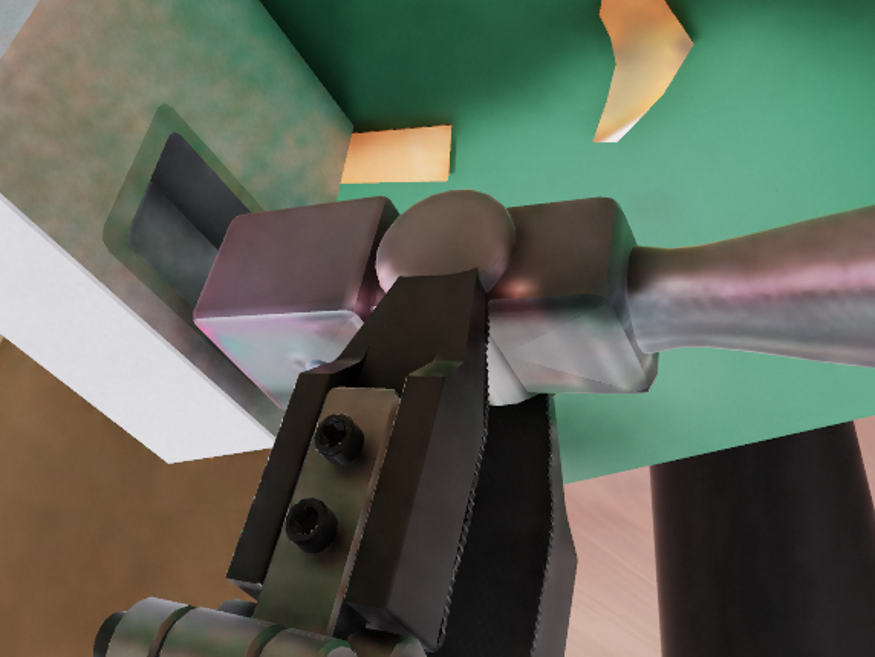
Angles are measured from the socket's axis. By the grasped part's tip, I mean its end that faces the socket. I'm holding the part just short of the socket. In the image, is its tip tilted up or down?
Up
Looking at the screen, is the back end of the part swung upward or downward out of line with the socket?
downward
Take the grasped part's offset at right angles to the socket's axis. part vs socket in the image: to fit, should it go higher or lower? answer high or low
high
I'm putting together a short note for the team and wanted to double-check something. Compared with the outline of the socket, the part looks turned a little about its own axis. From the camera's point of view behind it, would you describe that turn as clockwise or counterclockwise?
Counterclockwise
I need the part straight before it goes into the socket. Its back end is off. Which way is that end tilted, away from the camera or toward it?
Toward the camera.
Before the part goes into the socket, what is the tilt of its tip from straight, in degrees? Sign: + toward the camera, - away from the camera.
-2°
